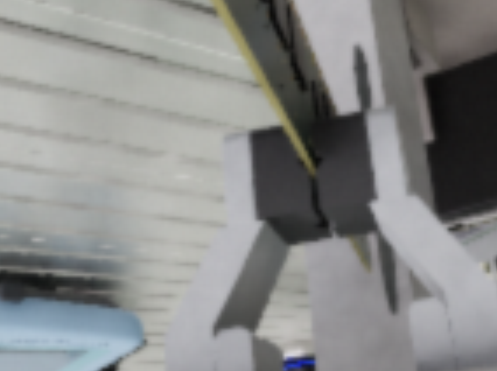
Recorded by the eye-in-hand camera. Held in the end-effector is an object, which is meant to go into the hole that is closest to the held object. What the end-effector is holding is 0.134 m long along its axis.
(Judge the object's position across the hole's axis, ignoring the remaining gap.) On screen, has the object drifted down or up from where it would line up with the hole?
Up

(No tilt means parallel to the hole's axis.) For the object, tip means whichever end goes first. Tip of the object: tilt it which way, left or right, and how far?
16° to the right

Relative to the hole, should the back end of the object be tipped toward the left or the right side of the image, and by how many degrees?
Toward the left side, 16 degrees

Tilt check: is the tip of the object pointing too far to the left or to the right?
left

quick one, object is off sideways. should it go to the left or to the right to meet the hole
to the right
